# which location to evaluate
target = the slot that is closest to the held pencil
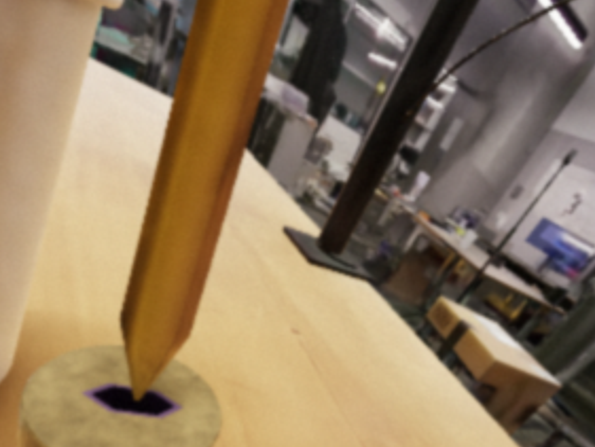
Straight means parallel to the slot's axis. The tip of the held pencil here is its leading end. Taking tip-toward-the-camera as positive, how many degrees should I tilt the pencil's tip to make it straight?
-18.5 degrees

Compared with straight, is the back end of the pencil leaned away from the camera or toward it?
Away from the camera
